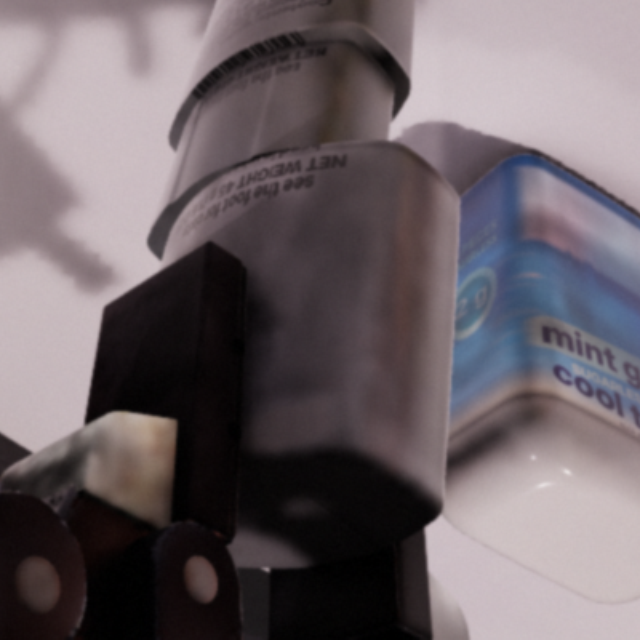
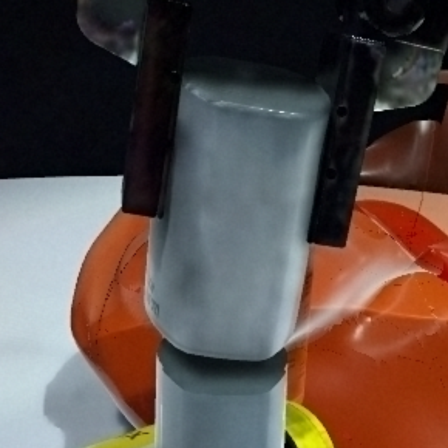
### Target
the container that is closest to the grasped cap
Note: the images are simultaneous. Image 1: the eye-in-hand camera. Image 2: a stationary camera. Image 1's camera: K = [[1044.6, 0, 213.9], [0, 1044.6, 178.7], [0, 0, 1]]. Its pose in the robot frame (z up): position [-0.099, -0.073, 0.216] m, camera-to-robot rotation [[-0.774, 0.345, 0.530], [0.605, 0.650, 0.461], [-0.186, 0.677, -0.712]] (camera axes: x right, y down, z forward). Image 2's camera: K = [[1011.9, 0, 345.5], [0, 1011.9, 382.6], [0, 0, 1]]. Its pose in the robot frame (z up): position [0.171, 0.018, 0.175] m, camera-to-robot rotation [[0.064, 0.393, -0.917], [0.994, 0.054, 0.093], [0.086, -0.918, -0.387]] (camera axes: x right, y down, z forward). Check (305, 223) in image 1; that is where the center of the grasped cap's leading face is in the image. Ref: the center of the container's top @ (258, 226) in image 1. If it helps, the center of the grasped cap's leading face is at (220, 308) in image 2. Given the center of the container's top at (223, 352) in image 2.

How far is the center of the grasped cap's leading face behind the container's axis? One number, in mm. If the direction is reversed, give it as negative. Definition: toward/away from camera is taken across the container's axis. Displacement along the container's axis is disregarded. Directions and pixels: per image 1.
-8

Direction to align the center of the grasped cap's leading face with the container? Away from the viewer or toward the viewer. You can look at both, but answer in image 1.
away

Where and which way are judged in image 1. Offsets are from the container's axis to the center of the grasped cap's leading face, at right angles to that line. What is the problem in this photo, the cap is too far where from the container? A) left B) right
B

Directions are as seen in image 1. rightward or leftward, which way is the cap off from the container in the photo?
rightward

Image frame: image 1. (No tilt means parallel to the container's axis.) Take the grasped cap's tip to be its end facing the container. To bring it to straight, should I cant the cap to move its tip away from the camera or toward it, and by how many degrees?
Tip away from the camera, 7°

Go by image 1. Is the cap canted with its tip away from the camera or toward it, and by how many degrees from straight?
Tip toward the camera, 7°

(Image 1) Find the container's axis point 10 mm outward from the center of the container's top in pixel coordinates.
(248, 273)

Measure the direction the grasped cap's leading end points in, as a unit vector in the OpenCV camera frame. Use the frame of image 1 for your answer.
[0.18, -0.76, 0.63]

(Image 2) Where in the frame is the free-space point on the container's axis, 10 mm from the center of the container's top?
(225, 303)

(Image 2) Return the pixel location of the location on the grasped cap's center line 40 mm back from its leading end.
(248, 111)

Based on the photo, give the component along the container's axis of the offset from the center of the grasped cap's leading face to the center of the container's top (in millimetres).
5 mm

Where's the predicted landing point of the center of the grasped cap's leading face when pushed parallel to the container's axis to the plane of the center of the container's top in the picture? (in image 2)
(219, 333)

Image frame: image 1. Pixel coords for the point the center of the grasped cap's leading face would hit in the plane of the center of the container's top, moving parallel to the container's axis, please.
(310, 199)

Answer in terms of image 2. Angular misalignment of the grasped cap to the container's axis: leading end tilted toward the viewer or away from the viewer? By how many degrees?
away, 4°
